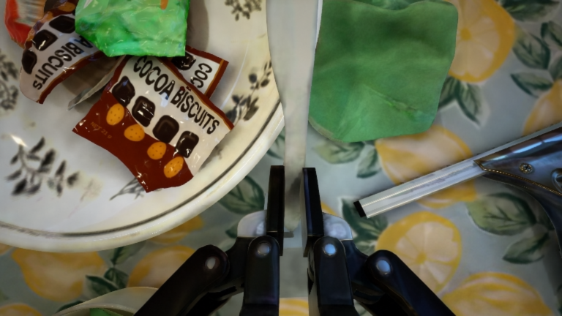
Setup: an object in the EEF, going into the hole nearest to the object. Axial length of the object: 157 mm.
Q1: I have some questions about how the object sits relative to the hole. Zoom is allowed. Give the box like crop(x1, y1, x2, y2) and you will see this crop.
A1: crop(230, 150, 330, 250)
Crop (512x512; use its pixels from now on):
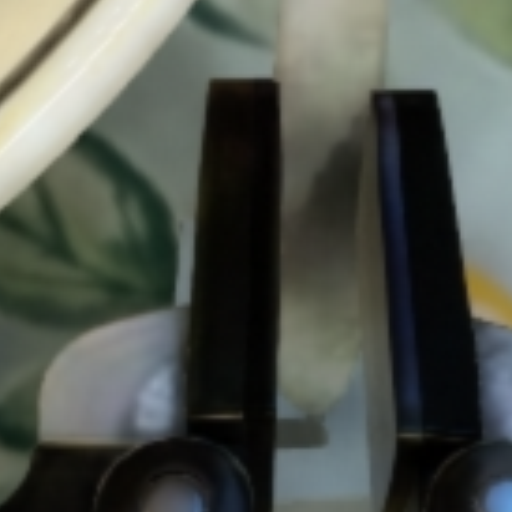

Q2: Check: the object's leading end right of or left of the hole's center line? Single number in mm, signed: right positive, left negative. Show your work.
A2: Leading end at [315, 411], hole at [267, 434]
Gap along the axis ≈ 0.3 mm
Pushed straight in, it lands at [315, 413]
Its miss has a component of 50.4 px right
Scale that way ≈ 8.03 px/mm
Offset = 50.4 / 8.03 = 6.3 mm
Final answer: 6.3

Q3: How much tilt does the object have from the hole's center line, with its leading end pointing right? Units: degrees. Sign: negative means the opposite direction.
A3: -3

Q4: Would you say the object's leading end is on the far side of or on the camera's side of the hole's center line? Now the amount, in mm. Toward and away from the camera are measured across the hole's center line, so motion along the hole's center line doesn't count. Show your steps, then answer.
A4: Leading end at [315, 411], hole at [267, 434]
Gap along the axis ≈ 0.3 mm
Pushed straight in, it lands at [315, 413]
Its miss has a component of 16.0 px away from the camera
Scale that way ≈ 6.22 px/mm
Offset = 16.0 / 6.22 = 2.6 mm
Final answer: far side, 2.6 mm

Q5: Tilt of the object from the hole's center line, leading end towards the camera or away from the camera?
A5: away

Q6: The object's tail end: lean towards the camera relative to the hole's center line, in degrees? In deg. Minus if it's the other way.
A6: 10
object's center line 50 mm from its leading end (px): [321, 134]
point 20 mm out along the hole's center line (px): [252, 315]
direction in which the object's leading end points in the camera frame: [0.02, 0.74, 0.67]
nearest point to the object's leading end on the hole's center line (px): [266, 433]
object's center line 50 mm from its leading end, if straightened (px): [285, 81]
